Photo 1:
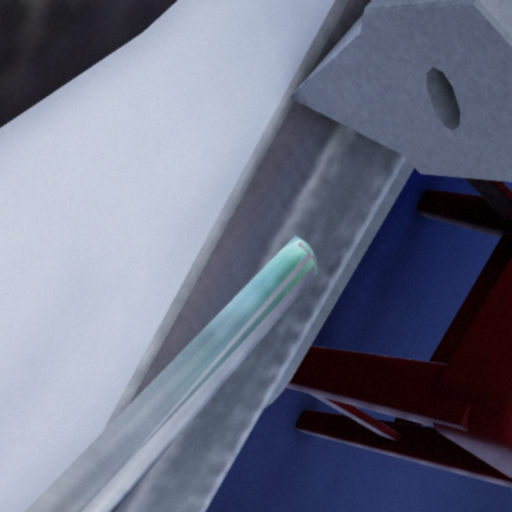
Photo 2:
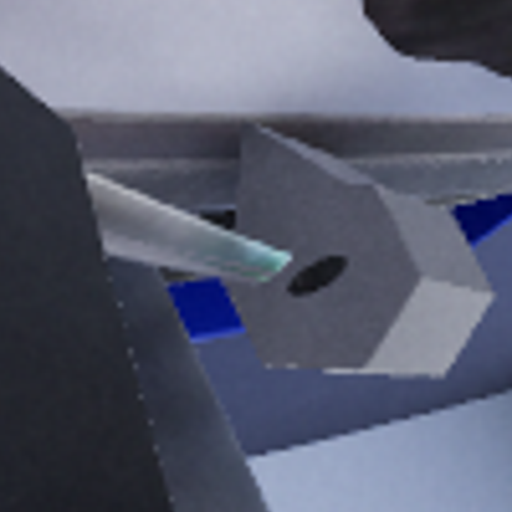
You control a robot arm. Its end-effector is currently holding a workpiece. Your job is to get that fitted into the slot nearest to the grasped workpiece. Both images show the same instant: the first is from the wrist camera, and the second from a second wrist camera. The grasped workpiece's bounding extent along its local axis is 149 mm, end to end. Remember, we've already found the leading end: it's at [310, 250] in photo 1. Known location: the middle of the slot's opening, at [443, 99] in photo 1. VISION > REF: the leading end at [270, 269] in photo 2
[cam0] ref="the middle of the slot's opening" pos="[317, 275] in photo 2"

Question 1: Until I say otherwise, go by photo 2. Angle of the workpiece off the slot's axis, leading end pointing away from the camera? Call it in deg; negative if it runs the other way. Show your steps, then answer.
If it were straight, the workpiece would be seen about 23° from end-on
It's seen about 27° from end-on
Its back end leans 27 - 23 = 4° farther from the camera, so its leading end points closer to the camera
So: -4

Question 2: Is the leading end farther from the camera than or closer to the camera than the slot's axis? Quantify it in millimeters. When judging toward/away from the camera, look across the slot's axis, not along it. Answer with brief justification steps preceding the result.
Photo 2: leading end at [270, 269], slot at [317, 275]
Photo 1: leading end at [310, 250], slot at [443, 99]
Let g be the gap along the axis, d the offset away from photo 2's camera, and s the offset downward in photo 2
s ≈ 0.6 mm
In photo 2 it looks 6.7 mm out along the axis: 0.36 g + 0.93 d = 6.7
In photo 1 it looks 22.4 mm out along the axis: 0.81 g + 0.58 d - 0.08 s = 22.4
Solving: g = 31.2 mm, d = -4.9 mm
So: closer, 4.9 mm

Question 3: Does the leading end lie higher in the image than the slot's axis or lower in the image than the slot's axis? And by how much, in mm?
lower, 0.6 mm

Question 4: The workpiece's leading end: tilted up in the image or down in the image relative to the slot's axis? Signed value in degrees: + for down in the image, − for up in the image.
2
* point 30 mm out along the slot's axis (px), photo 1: [304, 257]
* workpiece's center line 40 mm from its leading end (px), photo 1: [114, 464]
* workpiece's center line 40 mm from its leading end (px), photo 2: [126, 227]
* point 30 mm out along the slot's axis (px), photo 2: [243, 259]
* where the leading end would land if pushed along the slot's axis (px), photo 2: [344, 285]
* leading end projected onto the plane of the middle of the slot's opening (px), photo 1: [460, 80]
